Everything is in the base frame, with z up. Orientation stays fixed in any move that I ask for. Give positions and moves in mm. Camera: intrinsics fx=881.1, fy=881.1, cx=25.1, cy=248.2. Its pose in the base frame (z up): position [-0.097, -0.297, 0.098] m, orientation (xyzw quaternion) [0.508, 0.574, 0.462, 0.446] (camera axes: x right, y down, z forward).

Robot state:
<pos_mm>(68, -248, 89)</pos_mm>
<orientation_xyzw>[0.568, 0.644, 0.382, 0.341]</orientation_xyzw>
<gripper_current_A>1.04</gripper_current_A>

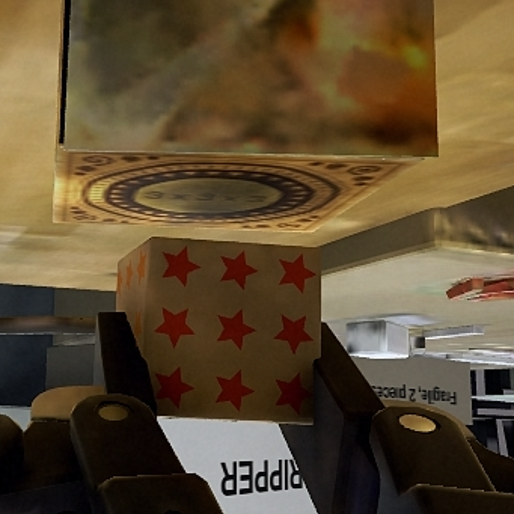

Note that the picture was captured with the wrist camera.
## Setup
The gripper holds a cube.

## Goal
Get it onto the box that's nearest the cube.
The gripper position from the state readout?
(68, -248, 89)
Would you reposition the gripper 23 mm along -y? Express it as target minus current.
(0, -23, 0)
